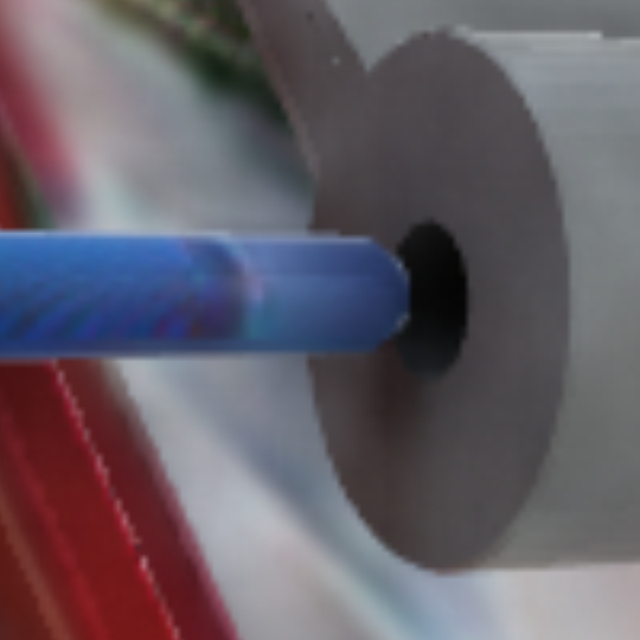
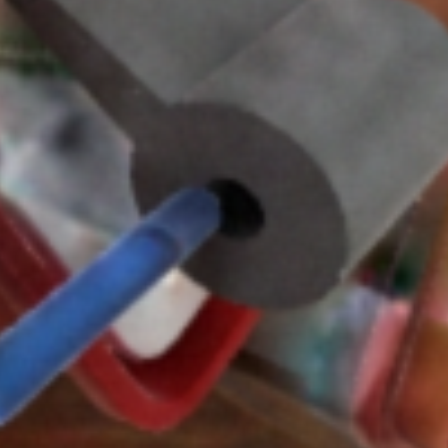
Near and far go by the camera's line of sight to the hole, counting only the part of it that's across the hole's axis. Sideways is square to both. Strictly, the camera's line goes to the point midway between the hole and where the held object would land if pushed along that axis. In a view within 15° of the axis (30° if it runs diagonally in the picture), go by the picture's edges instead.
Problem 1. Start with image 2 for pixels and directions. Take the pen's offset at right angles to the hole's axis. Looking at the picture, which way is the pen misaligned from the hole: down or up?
Up
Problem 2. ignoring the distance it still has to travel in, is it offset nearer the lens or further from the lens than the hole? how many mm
further from the lens, 2 mm
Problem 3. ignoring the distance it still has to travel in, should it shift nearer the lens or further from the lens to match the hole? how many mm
nearer the lens, 2 mm
